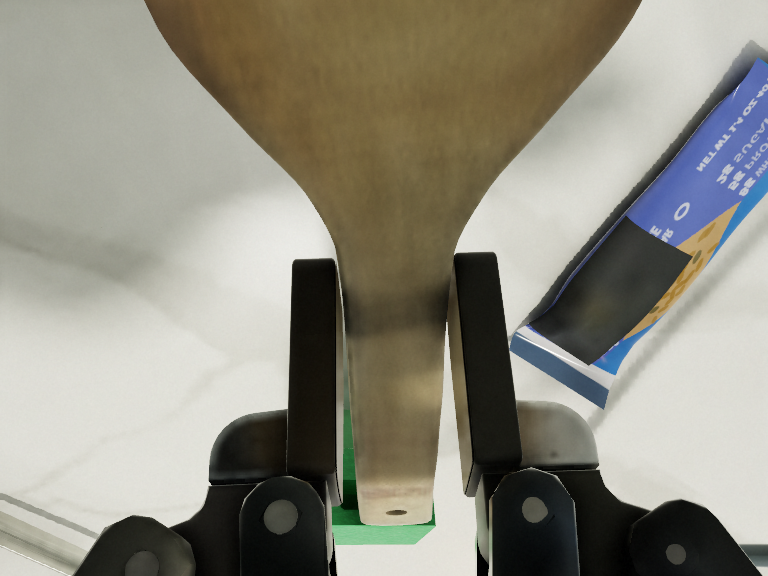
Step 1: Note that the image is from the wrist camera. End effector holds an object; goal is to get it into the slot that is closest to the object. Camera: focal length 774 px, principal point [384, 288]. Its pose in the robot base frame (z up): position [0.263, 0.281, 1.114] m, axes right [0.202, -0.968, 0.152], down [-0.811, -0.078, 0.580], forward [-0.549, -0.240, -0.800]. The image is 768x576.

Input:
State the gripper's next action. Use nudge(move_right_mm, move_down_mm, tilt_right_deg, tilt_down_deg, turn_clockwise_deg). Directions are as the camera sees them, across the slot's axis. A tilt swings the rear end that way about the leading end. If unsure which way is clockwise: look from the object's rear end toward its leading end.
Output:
nudge(-7.3, -6.7, 15, -1, -2)

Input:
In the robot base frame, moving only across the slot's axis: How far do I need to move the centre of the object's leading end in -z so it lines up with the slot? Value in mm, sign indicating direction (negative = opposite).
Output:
6.6

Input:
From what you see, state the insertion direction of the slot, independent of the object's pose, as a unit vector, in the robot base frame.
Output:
[-0.92, 0.00, -0.40]

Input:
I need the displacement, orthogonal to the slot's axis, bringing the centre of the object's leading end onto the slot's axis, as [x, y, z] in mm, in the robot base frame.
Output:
[2.9, 6.8, -6.6]

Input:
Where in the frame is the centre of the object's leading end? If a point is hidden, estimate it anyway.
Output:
[396, 514]

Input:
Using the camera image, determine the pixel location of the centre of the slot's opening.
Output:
[376, 494]

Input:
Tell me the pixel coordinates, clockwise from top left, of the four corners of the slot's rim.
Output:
[338, 479], [412, 480], [414, 510], [339, 509]

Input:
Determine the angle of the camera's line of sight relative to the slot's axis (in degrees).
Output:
22°

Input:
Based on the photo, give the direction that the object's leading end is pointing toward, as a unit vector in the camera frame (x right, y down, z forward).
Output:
[0.02, 0.51, 0.86]

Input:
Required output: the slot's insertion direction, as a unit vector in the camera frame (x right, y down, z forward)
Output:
[-0.25, 0.51, 0.82]

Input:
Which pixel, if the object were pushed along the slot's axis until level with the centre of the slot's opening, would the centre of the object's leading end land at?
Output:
[396, 515]

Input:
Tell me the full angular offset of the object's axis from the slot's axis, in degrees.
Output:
15°
